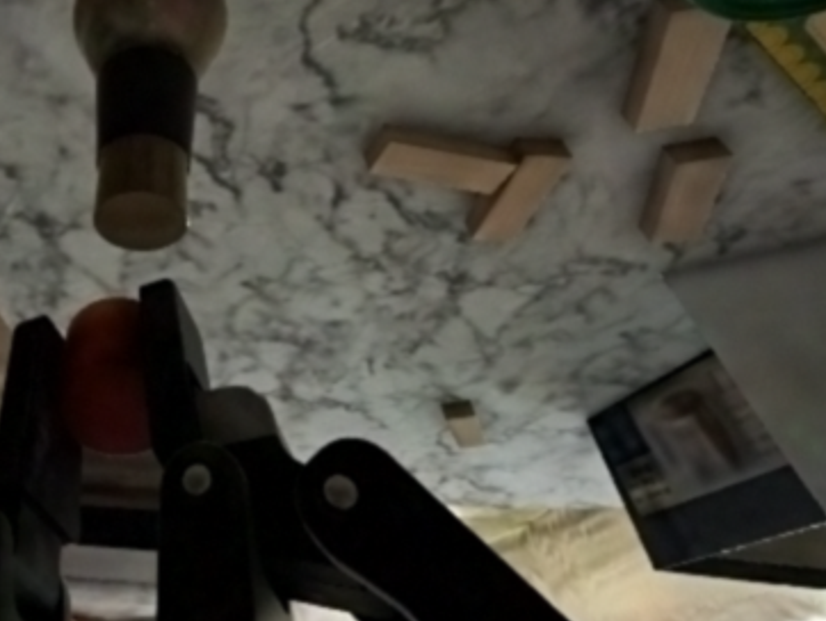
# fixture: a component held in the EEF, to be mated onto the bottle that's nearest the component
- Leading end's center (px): (120, 343)
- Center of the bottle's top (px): (140, 223)
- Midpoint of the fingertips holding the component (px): (108, 326)
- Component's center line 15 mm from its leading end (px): (115, 394)
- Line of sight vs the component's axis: 40.3°
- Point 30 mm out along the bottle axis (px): (134, 351)
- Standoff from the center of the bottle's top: 17.8 mm

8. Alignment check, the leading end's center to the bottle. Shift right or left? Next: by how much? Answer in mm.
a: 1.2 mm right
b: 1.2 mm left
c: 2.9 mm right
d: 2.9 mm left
c

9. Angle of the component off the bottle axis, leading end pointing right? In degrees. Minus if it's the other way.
1.0

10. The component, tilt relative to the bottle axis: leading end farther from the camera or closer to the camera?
Farther

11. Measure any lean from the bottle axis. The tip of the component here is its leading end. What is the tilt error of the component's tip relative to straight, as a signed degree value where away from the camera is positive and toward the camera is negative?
+22.1°

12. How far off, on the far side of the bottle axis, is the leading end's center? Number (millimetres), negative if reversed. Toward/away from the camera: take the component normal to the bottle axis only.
20.7

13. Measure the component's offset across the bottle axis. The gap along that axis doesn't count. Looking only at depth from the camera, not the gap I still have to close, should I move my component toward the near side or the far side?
Toward the near side.
